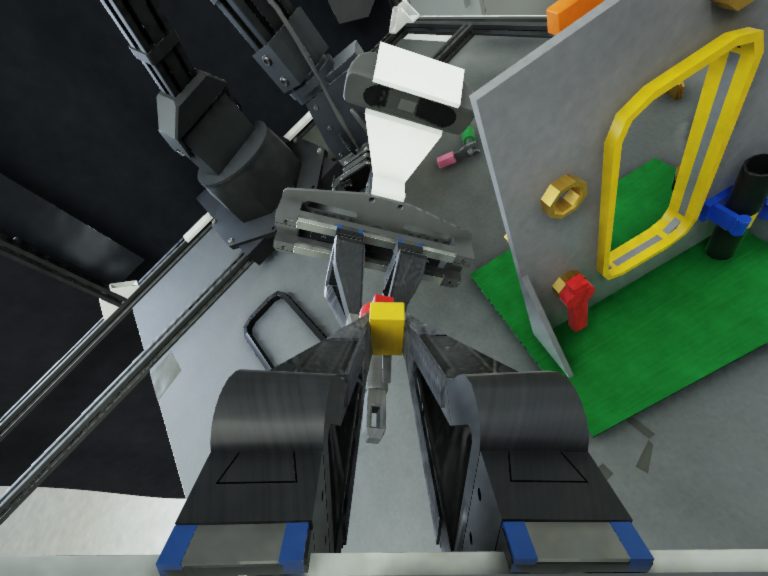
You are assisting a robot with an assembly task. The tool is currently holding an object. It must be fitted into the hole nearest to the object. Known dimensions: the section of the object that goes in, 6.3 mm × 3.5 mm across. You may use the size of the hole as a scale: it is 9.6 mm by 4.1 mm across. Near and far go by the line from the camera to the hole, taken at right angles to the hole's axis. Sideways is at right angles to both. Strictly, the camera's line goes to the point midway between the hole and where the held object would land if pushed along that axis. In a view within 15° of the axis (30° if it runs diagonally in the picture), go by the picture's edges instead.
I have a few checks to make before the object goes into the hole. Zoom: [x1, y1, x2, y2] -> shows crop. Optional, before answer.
[340, 330, 450, 440]
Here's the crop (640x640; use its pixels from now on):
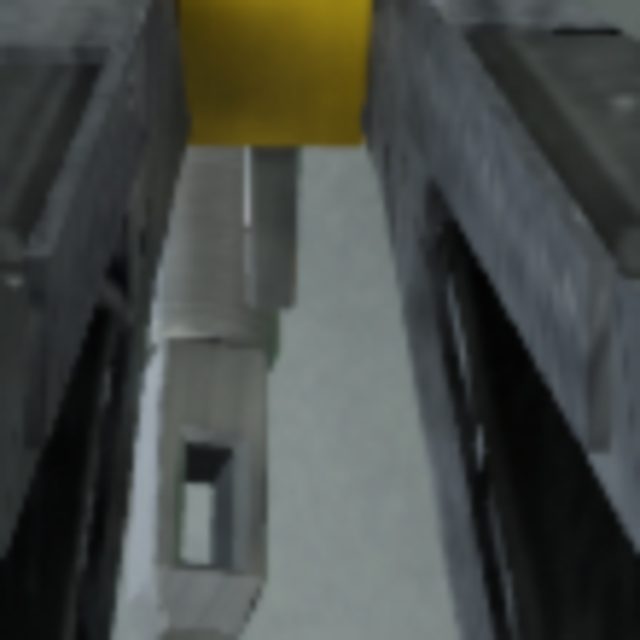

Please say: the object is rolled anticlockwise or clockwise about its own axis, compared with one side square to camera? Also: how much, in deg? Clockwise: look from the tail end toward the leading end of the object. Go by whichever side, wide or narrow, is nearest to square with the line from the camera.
0°

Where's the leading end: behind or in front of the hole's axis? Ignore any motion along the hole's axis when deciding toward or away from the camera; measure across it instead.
behind

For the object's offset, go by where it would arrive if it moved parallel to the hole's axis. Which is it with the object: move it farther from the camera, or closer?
Move it closer to the camera, 8.5 mm.

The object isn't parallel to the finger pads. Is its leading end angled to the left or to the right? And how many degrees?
1° right

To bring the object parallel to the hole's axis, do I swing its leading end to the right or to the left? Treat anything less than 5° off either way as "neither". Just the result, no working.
left

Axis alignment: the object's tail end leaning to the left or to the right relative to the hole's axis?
left

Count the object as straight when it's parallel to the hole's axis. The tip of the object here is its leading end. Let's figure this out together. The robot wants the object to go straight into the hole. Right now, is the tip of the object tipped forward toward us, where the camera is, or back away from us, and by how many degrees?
Back away from us, 8 degrees.

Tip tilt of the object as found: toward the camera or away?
As found, the tip is tilted 8° away from the camera.
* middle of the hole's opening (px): (212, 498)
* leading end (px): (271, 289)
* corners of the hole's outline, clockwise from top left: (185, 433), (241, 440), (239, 566), (180, 559)
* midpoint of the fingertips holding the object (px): (278, 21)
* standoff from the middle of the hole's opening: 16.1 mm
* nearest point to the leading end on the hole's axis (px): (268, 406)
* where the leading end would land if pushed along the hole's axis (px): (217, 385)
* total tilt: 16°
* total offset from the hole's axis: 9.4 mm
